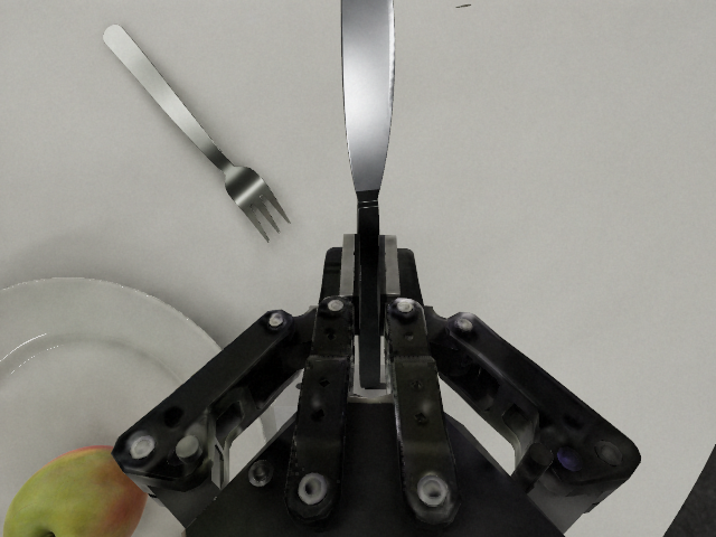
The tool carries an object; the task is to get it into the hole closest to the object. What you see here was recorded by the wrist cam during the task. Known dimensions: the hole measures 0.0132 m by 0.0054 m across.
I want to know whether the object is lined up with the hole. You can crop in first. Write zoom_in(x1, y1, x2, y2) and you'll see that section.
zoom_in(300, 290, 420, 410)
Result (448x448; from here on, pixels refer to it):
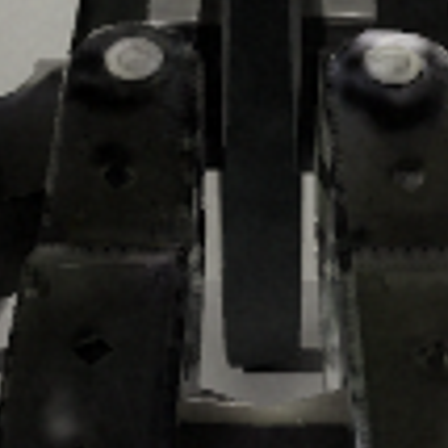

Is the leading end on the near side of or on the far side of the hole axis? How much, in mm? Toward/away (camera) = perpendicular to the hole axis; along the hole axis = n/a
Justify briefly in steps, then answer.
Leading end at (262, 355), hole at (288, 361)
Gap along the axis ≈ 0.5 mm
Pushed straight in, it lands at (262, 358)
Its miss has a component of 2.5 px to the far side
Scale that way ≈ 4.6 px/mm
Offset = 2.5 / 4.6 = 0.5 mm
Answer: far side, 0.5 mm

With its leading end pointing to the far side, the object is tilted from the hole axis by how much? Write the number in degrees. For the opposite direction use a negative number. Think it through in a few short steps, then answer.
If it were straight, the object would be seen about 49° from end-on
It's seen about 39° from end-on
Its rear end leans 49 - 39 = 10° to the near side, so its leading end points to the far side
Answer: 10

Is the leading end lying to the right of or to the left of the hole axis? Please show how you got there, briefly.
Leading end at (262, 355), hole at (288, 361)
Gap along the axis ≈ 0.5 mm
Pushed straight in, it lands at (262, 358)
Its miss has a component of 25.9 px left
Scale that way ≈ 6.75 px/mm
Offset = 25.9 / 6.75 = 3.8 mm
Answer: left

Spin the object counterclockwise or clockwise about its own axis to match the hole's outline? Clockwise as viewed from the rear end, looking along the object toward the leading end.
clockwise

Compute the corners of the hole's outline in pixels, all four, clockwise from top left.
(243, 348), (332, 349), (333, 374), (243, 373)

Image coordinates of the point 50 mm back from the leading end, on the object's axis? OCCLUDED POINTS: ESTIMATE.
(258, 101)

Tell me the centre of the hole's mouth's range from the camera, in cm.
23.0 cm
